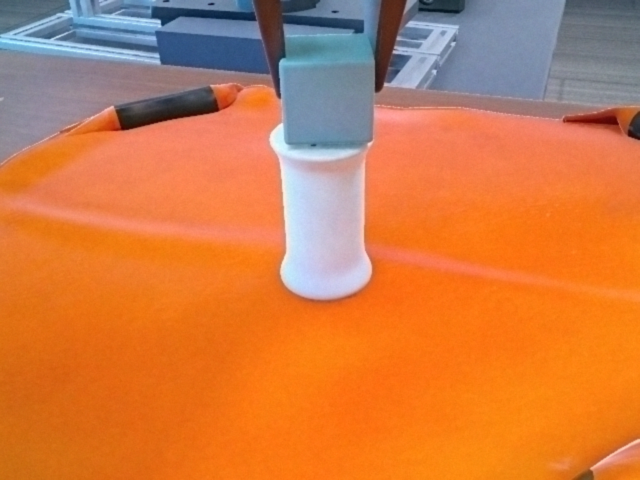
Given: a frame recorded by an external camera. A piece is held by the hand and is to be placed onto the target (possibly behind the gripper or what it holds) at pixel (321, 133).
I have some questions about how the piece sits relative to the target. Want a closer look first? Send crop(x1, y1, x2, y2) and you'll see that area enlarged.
crop(240, 0, 460, 220)
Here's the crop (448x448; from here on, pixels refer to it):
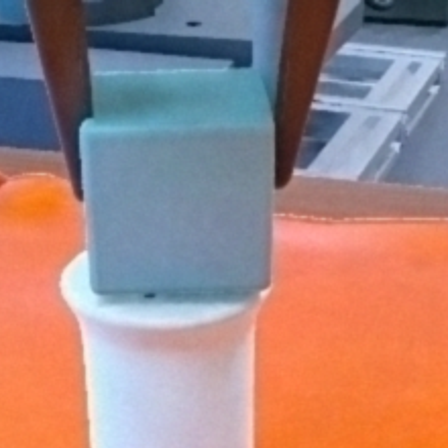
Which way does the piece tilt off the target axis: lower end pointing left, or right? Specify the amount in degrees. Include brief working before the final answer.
Lower end at (180, 259)
20 mm back along its center line: (176, 117)
If it were straight, that would be at (176, 117)
The difference has a component of 0.5 px right
At about 7.71 px/mm, that's 0.5 / 7.71 = 0.1 mm
Its top leans asin(0.1 / 20) = 0° that way
=> 0°
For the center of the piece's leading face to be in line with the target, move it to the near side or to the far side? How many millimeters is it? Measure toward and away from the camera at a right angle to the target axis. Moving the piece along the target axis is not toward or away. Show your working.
Lower end at (180, 259), target at (166, 271)
Gap along the axis ≈ 1.1 mm
Pushed straight on, it lands at (180, 266)
Its miss has a component of 4.2 px to the far side
Scale that way ≈ 3.09 px/mm
Offset = 4.2 / 3.09 = 1.4 mm
=> Near side, 1.4 mm
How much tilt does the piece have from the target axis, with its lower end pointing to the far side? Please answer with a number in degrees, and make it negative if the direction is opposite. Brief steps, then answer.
If it were straight, the piece would be seen about 65° from end-on
It's seen about 65° from end-on
Its top leans 65 - 65 = 0°
=> 0
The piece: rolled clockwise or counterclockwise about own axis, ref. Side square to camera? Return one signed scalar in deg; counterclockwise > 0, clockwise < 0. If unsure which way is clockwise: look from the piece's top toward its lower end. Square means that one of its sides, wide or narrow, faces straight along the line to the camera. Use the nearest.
0
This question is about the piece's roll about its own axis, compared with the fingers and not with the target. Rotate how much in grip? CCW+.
+5°
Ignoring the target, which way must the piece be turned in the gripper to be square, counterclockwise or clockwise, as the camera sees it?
It must be turned counterclockwise in the gripper.
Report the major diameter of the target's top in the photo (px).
212 px
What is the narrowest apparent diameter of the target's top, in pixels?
91 px
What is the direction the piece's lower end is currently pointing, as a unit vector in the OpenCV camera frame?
[0.03, 0.82, 0.56]
